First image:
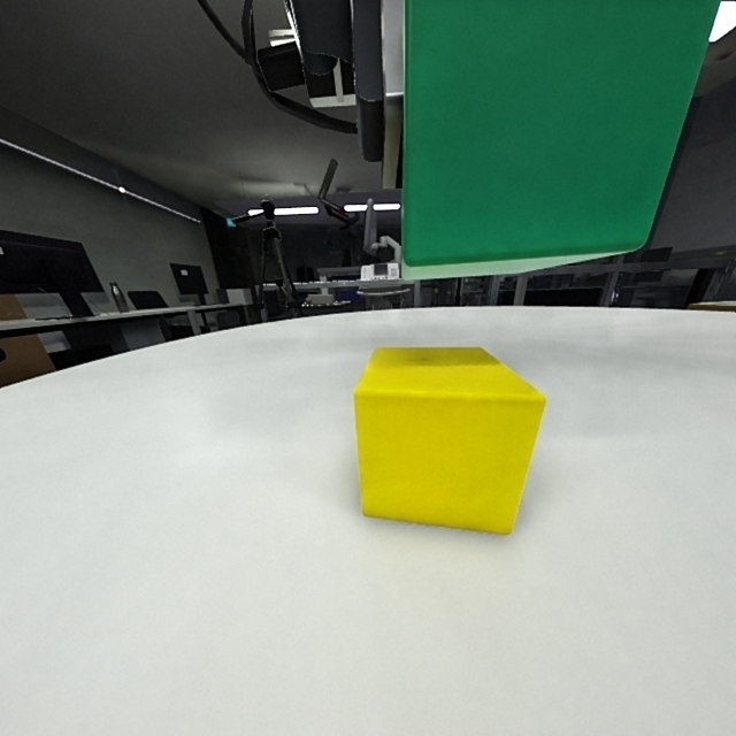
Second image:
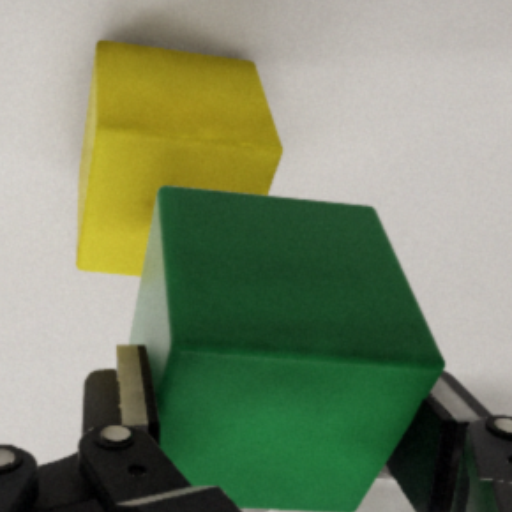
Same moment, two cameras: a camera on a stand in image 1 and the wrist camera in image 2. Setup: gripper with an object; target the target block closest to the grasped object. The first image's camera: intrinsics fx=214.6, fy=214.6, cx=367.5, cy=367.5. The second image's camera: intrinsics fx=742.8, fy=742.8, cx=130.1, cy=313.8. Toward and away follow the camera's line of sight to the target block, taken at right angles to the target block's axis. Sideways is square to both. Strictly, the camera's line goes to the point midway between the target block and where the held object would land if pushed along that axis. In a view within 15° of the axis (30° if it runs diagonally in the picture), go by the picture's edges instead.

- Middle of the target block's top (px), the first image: (432, 362)
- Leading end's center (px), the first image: (478, 271)
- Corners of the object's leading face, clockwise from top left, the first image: (404, 267), (649, 249), (521, 273), (401, 280)
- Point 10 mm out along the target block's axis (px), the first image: (434, 335)
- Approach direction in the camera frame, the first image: [0.04, 0.94, 0.33]
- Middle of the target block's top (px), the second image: (173, 215)
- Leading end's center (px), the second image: (242, 277)
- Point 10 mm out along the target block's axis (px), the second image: (176, 238)
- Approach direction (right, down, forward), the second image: [-0.03, -0.70, 0.71]
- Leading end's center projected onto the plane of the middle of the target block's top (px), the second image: (227, 203)
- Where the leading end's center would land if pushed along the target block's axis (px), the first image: (468, 358)
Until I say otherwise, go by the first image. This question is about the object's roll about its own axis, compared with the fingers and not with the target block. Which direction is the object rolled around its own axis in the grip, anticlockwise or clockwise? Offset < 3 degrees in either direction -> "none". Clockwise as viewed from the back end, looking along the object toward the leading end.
Clockwise
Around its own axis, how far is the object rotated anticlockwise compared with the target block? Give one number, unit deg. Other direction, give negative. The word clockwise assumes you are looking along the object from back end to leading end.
1.4
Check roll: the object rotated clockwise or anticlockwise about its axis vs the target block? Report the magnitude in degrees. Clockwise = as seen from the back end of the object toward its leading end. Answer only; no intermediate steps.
Anticlockwise, 1.4 degrees
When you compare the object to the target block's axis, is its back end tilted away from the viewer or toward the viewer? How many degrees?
Away, 1.1 degrees
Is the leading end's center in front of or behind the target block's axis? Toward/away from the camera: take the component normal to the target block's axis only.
Behind
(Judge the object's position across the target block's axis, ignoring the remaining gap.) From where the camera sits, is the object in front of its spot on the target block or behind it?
behind
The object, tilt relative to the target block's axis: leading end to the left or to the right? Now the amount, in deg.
Right, 0.9 degrees
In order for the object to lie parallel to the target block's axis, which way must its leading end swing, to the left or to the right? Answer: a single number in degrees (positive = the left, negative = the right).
0.9
